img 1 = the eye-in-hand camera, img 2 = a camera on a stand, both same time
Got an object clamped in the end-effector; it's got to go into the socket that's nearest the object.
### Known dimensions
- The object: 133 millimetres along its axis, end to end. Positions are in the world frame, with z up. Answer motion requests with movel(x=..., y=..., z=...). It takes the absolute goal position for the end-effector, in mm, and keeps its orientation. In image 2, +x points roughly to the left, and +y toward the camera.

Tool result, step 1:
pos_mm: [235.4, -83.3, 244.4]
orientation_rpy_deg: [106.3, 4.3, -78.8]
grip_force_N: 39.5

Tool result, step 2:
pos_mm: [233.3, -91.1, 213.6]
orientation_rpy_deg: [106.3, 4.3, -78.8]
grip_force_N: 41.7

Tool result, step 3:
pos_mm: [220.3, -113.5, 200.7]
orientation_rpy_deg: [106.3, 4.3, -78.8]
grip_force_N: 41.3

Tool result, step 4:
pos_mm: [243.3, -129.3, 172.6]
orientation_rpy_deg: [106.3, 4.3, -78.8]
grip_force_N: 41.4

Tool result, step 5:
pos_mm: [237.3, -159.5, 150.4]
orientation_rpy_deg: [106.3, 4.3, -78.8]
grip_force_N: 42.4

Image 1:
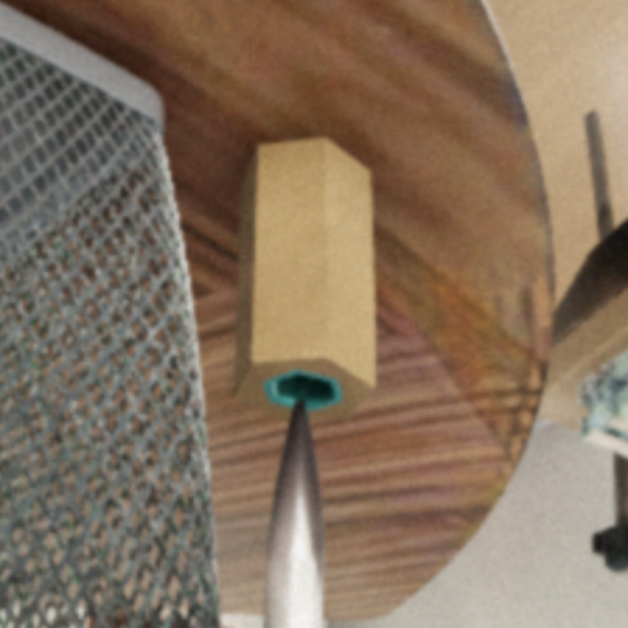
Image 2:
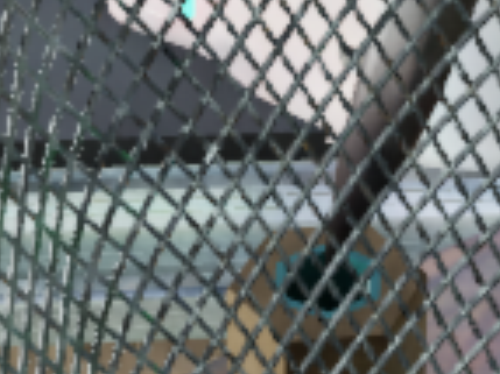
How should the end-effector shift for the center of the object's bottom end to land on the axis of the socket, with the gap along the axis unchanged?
movel(x=237.6, y=-159.8, z=150.4)
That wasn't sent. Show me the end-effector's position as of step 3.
[220.3, -113.5, 200.7]
